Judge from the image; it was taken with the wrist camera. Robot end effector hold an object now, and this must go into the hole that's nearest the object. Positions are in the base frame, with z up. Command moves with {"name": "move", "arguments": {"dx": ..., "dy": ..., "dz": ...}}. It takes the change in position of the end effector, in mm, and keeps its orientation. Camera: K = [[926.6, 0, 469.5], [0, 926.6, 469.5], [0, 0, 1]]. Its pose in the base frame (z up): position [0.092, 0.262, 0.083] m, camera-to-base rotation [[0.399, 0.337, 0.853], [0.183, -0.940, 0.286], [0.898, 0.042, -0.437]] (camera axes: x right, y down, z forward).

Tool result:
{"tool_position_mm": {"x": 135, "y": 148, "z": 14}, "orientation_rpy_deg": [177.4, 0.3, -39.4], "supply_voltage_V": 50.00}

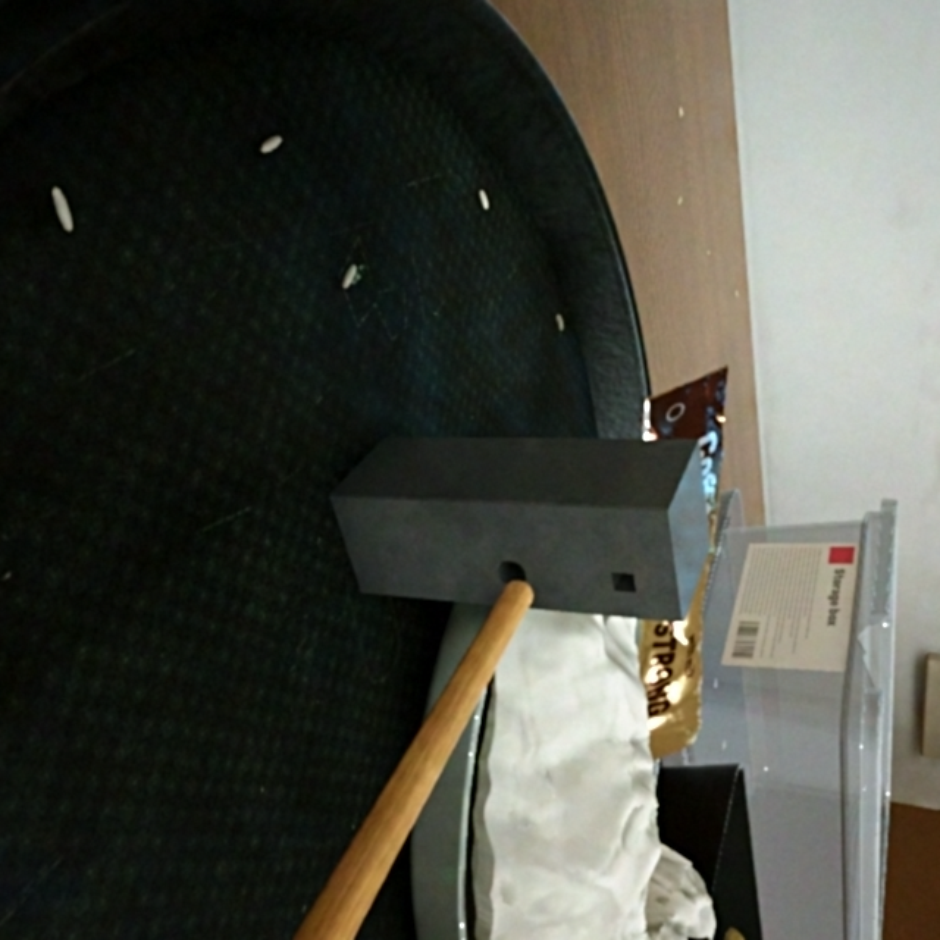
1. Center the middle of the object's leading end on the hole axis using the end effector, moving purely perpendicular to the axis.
{"name": "move", "arguments": {"dx": 3, "dy": -2, "dz": -6}}
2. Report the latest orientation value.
[177.4, 0.3, -39.4]
